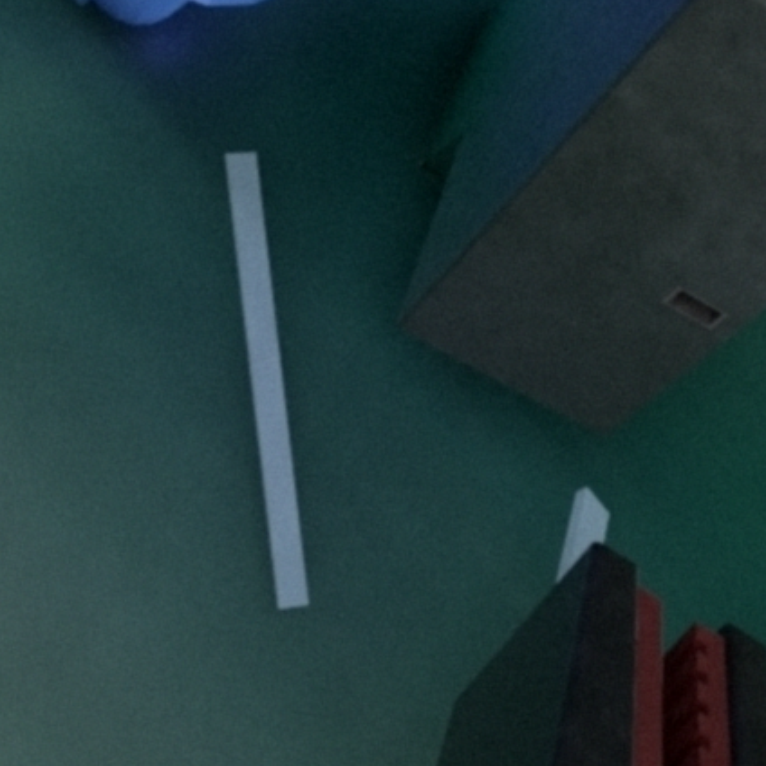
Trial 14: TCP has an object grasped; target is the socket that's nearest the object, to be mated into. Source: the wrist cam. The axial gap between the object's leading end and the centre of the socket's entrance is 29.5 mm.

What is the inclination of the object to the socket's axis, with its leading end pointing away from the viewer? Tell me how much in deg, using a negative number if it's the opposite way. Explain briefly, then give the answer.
If it were straight, the object would be seen about 58° from end-on
It's seen about 41° from end-on
Its rear end leans 58 - 41 = 17° toward the viewer, so its leading end points away from the viewer
So: +17

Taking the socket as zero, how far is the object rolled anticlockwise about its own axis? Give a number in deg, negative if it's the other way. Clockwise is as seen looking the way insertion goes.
-21
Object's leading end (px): [592, 502]
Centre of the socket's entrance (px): [695, 308]
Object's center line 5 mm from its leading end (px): [586, 533]
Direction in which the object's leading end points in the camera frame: [0.15, -0.64, 0.76]
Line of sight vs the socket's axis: 50°
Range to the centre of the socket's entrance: 19.1 cm
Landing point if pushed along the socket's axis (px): [643, 297]
